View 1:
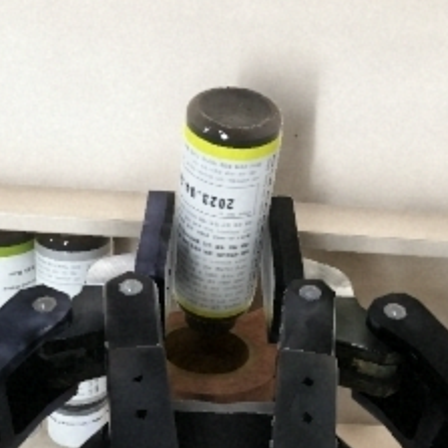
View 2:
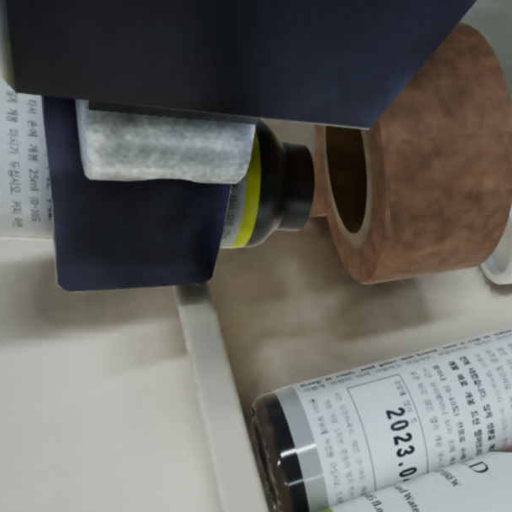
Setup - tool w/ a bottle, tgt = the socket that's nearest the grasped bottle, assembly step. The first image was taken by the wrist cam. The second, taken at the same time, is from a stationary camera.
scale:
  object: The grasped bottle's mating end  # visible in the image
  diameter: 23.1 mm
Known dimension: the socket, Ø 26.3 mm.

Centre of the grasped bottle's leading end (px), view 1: [210, 315]
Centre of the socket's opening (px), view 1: [205, 348]
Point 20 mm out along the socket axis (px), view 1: [212, 289]
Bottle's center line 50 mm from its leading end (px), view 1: [227, 176]
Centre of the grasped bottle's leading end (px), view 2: [298, 187]
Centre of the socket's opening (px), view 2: [344, 162]
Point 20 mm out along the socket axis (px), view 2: [233, 172]
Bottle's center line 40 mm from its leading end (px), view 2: [47, 161]
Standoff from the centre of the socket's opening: 8.5 mm
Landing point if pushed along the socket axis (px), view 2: [341, 183]
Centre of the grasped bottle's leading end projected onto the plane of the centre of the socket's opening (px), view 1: [207, 339]
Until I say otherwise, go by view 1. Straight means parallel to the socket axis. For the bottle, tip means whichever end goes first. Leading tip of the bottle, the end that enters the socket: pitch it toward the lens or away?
Toward the lens
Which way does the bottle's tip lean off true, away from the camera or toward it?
Away
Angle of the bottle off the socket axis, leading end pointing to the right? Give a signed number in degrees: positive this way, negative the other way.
0
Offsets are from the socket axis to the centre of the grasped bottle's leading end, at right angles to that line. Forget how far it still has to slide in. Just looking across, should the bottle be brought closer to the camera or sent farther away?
closer
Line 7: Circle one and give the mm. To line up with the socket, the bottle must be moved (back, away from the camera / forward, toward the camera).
Forward, toward the camera, 5.3 mm
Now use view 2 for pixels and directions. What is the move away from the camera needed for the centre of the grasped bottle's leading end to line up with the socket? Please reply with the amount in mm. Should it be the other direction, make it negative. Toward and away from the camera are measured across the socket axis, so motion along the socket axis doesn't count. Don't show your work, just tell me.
-3.7
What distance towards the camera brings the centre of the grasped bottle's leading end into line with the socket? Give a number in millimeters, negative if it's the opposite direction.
3.7
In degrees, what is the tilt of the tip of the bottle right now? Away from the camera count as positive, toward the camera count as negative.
+10°
